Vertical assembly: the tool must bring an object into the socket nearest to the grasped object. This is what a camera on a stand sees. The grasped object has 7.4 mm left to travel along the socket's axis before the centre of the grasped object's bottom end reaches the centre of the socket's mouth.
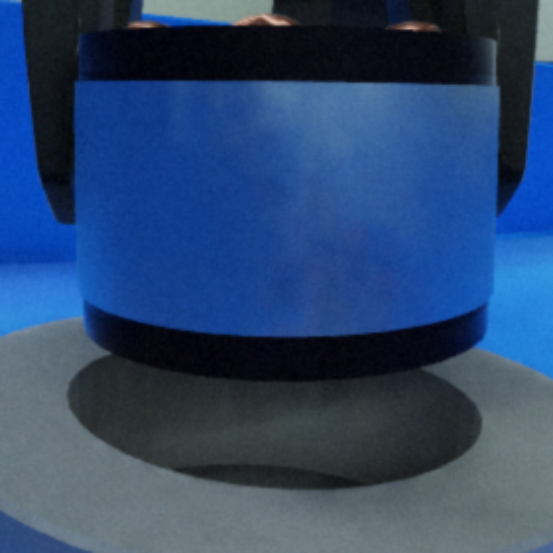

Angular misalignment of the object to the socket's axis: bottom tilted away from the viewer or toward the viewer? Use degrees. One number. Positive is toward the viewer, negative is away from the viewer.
1
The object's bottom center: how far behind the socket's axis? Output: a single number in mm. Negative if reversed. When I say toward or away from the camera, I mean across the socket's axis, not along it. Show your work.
Bottom at (285, 318), socket at (275, 397)
Gap along the axis ≈ 7.4 mm
Pushed straight in, it lands at (279, 397)
Its miss has a component of 0.5 px away from the viewer
Scale that way ≈ 3.9 px/mm
Offset = 0.5 / 3.9 = 0.1 mm
So: 0.1
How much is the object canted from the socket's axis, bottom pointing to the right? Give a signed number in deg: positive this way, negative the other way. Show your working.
Bottom at (285, 318)
20 mm back along its center line: (287, 86)
If it were straight, that would be at (304, 87)
The difference has a component of 17.7 px to the left
At about 11.86 px/mm, that's 17.7 / 11.86 = 1.5 mm
Its top leans asin(1.5 / 20) = 4° that way, so its bottom points to the right
So: 4
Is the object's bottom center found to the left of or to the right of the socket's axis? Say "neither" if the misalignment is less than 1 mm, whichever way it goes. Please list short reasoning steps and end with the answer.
Bottom at (285, 318), socket at (275, 397)
Gap along the axis ≈ 7.4 mm
Pushed straight in, it lands at (279, 397)
Its miss has a component of 4.0 px to the right
Scale that way ≈ 11.27 px/mm
Offset = 4.0 / 11.27 = 0.4 mm
So: neither
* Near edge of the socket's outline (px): (268, 488)
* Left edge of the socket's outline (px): (72, 377)
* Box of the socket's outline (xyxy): [68, 337, 481, 489]
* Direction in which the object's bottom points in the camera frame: [-0.01, 1.00, 0.07]
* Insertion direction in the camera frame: [-0.09, 0.99, 0.08]
